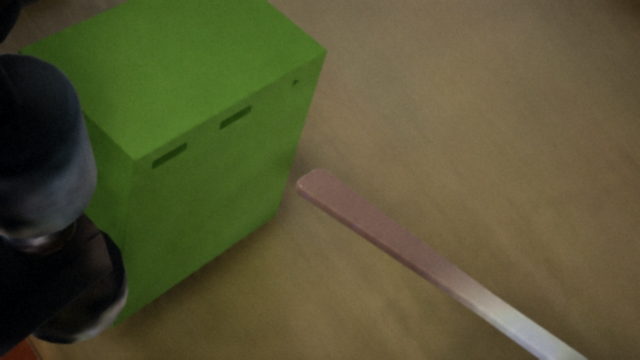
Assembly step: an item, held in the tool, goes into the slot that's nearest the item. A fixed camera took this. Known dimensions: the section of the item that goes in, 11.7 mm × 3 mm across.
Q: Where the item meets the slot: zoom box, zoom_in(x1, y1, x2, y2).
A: zoom_in(150, 30, 410, 290)
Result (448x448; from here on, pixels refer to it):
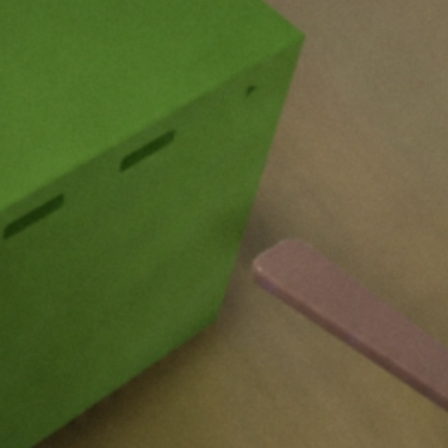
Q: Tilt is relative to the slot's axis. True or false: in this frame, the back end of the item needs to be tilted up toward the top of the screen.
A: False
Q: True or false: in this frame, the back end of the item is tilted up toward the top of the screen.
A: True
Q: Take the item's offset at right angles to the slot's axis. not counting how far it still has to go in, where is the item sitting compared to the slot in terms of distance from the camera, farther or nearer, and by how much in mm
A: nearer, 3.3 mm
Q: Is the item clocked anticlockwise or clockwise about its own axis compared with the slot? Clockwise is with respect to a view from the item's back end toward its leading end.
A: Clockwise
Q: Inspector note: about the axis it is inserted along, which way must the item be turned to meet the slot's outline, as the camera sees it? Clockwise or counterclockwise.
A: counterclockwise
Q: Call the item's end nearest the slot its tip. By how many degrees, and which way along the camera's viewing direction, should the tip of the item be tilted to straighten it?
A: 4.5° toward the camera
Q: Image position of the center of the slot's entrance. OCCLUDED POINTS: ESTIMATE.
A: (147, 150)
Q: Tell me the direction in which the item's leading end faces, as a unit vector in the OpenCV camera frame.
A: [-0.75, -0.53, 0.39]
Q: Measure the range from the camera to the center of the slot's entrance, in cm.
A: 27.9 cm
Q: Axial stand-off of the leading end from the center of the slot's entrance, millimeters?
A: 28.7 mm
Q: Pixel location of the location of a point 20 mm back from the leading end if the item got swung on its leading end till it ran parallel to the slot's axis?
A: (360, 335)
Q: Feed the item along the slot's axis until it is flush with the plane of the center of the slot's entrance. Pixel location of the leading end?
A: (142, 142)
